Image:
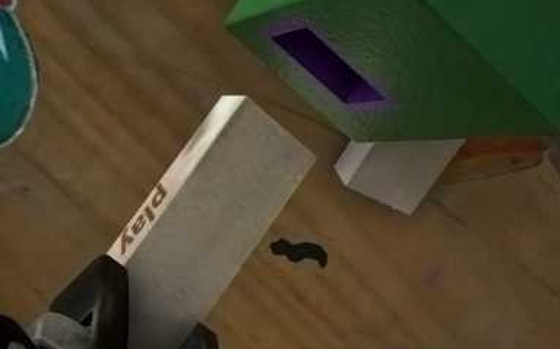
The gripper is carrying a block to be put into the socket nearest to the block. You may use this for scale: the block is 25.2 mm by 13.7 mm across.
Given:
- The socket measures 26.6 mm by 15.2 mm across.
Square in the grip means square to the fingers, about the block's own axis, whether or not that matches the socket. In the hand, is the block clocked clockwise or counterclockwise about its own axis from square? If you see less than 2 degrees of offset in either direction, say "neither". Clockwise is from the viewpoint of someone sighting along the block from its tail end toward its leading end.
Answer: neither
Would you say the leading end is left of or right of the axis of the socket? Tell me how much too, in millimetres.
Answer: left, 4.2 mm
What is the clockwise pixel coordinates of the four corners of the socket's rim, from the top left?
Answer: (270, 37), (306, 27), (386, 99), (345, 104)
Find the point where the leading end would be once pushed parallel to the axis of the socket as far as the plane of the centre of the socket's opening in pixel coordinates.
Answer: (298, 79)
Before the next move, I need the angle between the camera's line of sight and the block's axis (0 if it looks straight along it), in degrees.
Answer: 74 degrees
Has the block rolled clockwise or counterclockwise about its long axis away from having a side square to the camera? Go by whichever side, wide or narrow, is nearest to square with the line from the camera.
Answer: clockwise
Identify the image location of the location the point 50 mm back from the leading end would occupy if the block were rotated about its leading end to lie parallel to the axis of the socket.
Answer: (162, 293)
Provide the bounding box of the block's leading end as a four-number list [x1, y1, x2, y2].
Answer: [221, 94, 319, 157]
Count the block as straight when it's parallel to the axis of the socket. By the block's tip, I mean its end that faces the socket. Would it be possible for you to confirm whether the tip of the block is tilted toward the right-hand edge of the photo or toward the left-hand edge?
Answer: It is tilted toward the right-hand edge.
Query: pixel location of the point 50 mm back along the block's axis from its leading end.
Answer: (152, 288)
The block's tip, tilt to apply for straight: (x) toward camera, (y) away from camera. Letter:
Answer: y
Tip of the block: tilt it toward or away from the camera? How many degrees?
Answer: Away, 5°
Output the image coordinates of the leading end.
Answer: (269, 125)
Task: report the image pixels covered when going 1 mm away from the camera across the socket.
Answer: 1.9
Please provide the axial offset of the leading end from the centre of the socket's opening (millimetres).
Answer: 14.7 mm
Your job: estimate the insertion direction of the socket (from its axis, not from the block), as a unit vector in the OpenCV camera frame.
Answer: [0.56, -0.80, 0.22]
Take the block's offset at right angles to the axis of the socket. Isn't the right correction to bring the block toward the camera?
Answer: Yes
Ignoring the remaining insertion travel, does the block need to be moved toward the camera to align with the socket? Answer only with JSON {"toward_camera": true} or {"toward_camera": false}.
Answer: {"toward_camera": true}
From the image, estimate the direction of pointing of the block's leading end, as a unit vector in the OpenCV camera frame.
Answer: [0.60, -0.79, 0.13]
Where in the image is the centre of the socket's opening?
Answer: (327, 68)
